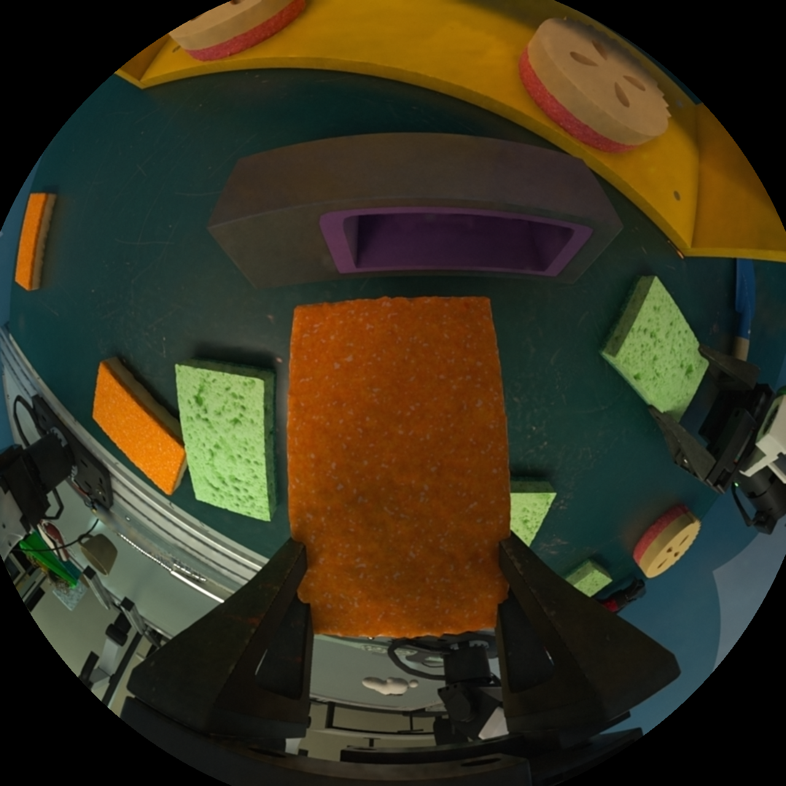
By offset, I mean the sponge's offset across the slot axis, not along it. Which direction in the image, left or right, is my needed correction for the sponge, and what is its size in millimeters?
Right, 26.7 mm

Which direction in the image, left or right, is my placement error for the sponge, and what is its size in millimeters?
Left, 26.7 mm

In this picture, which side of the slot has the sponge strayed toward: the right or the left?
It has strayed toward the left.

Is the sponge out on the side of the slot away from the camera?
Yes

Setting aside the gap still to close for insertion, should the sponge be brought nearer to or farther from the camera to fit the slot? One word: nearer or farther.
nearer
